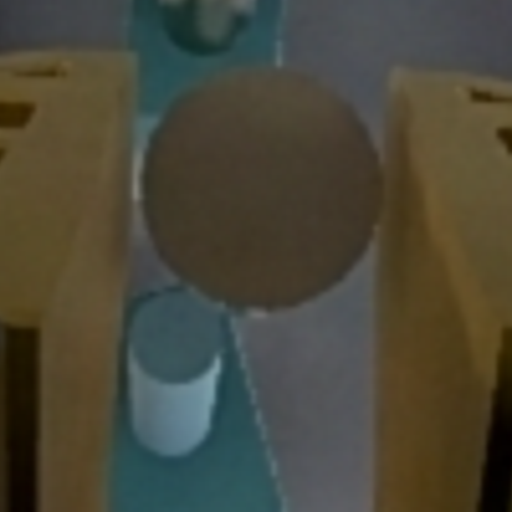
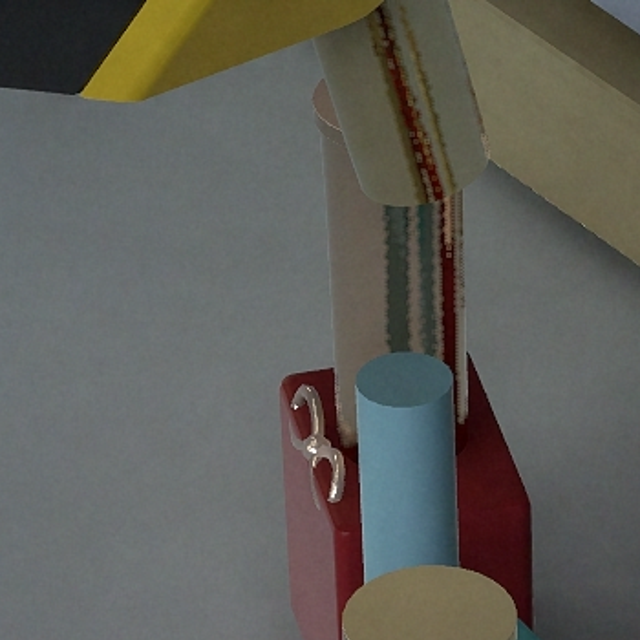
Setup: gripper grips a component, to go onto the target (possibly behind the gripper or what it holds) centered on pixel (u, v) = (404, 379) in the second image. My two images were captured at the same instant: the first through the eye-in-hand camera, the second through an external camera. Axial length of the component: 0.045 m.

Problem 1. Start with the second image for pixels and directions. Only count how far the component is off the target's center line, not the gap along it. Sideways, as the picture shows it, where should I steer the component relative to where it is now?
Further left
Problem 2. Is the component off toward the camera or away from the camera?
toward the camera
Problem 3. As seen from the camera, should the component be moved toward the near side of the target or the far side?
far
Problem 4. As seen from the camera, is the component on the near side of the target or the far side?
near
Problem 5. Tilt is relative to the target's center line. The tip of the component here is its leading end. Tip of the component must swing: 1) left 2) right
1
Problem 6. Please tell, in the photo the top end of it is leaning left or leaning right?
left
